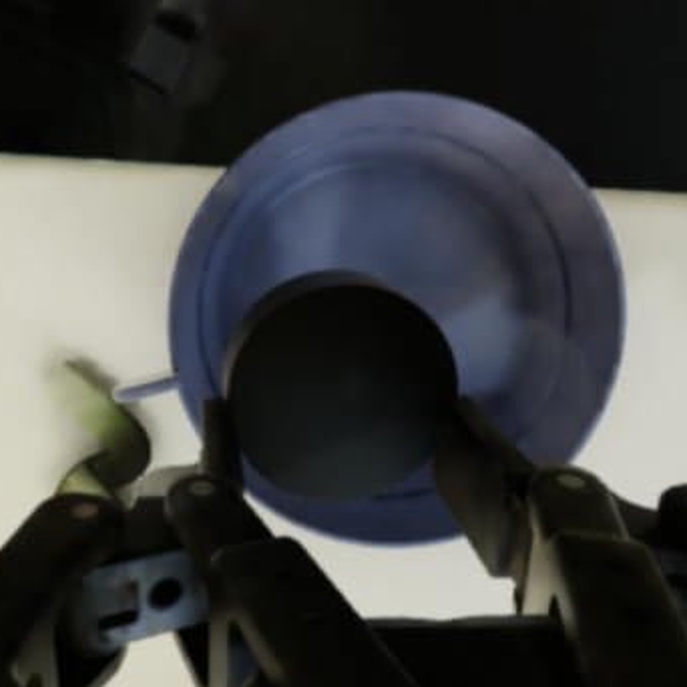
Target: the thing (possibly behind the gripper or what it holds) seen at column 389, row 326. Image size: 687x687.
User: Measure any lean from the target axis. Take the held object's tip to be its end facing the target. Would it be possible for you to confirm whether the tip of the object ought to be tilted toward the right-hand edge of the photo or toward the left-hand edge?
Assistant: It ought to be tilted toward the right-hand edge.
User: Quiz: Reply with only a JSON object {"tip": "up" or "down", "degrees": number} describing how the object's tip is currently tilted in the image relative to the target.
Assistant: {"tip": "up", "degrees": 11}
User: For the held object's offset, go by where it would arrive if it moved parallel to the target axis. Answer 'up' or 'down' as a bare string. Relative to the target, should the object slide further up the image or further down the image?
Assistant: up
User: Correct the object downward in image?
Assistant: No
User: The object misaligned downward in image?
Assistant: Yes
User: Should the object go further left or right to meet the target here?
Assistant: right
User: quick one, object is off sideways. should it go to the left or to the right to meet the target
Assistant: to the right
